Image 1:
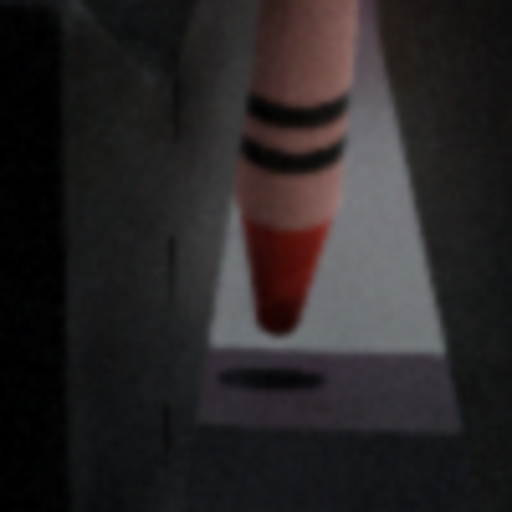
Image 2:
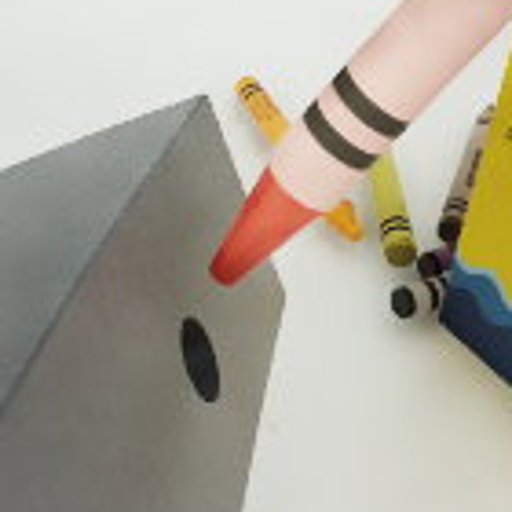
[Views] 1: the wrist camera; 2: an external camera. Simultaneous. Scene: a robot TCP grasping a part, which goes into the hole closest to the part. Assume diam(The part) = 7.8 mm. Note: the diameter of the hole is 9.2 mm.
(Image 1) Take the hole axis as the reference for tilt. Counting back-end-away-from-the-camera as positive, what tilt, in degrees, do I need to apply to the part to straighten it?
32.8 degrees

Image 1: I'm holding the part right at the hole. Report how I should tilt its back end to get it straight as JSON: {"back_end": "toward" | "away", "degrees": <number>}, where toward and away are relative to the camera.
{"back_end": "away", "degrees": 32.8}

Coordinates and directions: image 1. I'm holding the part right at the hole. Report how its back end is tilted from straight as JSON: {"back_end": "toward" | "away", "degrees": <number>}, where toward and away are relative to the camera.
{"back_end": "toward", "degrees": 32.8}

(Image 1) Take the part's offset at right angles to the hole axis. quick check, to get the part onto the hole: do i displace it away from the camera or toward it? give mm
away from the camera, 8 mm

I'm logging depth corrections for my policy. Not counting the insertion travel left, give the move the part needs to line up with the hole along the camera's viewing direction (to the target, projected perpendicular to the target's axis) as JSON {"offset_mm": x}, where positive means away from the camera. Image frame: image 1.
{"offset_mm": 8}
